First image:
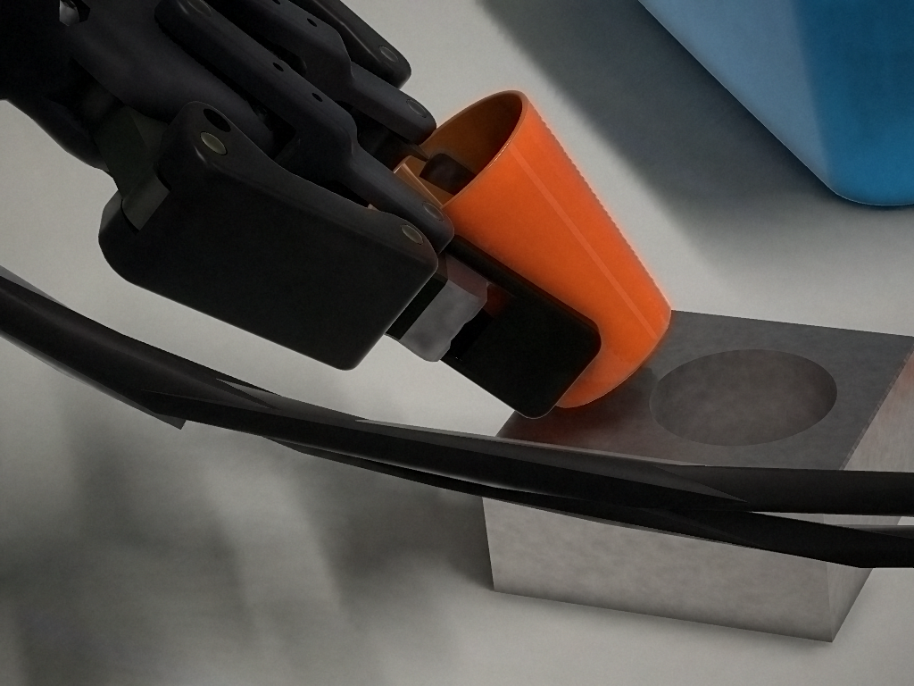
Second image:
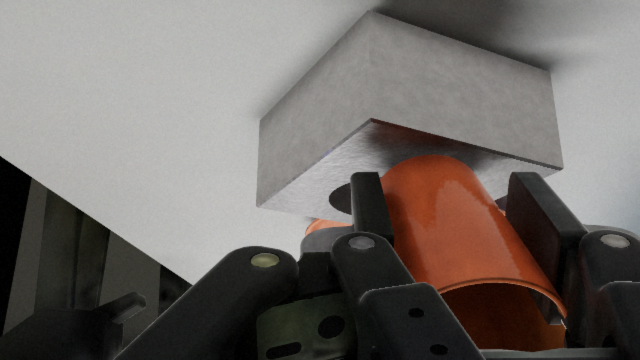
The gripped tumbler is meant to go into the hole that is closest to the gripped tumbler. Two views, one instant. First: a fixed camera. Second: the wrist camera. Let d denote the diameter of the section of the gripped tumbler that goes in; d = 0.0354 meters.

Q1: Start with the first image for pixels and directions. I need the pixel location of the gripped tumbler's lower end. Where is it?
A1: (612, 354)

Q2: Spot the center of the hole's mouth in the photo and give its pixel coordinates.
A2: (742, 396)

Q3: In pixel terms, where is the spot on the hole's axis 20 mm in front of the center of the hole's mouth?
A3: (735, 307)

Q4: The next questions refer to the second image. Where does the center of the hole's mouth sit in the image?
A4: (387, 199)

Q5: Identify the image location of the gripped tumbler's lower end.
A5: (424, 199)

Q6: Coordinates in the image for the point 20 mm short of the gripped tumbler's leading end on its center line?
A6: (440, 247)

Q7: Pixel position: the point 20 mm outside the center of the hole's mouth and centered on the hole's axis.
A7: (389, 261)

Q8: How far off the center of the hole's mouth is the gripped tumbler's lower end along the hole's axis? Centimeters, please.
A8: 0.9 cm

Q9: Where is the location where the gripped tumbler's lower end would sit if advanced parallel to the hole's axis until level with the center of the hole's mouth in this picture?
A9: (422, 168)

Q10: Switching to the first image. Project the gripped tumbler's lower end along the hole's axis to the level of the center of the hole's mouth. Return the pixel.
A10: (616, 394)

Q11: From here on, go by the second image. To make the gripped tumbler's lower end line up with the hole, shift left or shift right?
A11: Left

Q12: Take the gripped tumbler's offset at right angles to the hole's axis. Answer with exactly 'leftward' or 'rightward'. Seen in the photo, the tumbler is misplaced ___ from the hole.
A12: rightward

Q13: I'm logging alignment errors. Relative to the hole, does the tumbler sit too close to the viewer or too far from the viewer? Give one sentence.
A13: It sits too close to the viewer.

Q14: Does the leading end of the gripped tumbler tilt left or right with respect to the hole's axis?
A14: Left

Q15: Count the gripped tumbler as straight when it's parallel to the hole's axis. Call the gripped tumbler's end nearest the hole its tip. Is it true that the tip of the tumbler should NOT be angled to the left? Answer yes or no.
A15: yes

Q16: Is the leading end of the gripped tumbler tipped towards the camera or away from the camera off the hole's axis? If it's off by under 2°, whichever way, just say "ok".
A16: Away

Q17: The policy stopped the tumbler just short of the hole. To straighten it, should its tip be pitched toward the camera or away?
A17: Its tip should be pitched toward the camera.

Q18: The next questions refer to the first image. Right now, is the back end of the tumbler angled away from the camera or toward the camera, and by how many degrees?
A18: Away from the camera, 2 degrees

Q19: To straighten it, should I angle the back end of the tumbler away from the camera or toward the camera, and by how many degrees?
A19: Toward the camera, 2 degrees

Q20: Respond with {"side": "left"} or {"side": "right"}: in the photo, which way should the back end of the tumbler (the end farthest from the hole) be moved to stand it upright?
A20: {"side": "right"}

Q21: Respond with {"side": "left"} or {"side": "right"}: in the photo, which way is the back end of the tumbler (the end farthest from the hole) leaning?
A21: {"side": "left"}
